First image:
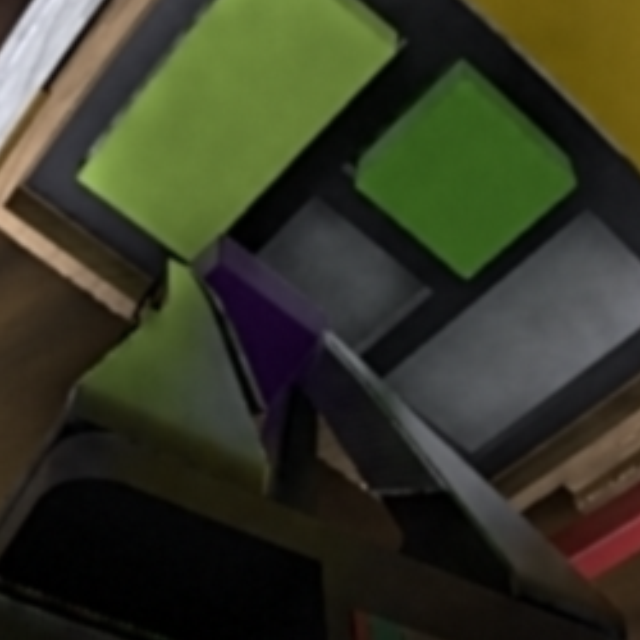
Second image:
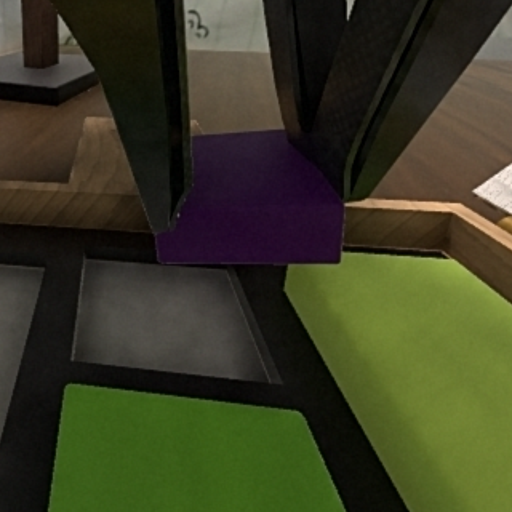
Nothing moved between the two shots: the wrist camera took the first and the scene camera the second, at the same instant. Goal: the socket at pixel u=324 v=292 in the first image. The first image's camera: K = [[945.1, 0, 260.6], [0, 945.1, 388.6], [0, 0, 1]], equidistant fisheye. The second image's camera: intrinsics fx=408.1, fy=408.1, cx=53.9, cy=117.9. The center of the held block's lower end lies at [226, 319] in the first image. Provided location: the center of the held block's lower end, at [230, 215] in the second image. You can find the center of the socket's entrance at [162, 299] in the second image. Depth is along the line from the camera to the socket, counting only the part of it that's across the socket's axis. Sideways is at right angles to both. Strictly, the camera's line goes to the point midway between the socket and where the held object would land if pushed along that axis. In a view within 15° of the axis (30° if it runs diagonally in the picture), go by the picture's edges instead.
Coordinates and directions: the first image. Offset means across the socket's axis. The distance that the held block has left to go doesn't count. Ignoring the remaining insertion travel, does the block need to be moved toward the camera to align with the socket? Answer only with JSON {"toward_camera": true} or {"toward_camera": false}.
{"toward_camera": true}

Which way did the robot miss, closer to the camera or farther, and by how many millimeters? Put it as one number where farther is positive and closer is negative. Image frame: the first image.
+3.7 mm
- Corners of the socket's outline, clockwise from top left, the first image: [314, 194], [433, 292], [332, 379], [217, 293]
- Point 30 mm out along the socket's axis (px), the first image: [305, 388]
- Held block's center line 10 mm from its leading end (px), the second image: [229, 169]
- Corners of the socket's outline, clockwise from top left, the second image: [84, 244], [228, 255], [284, 385], [69, 361]
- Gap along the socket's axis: 11.7 mm
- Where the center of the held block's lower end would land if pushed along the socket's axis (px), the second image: [224, 267]
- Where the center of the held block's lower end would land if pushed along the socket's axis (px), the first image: [237, 286]
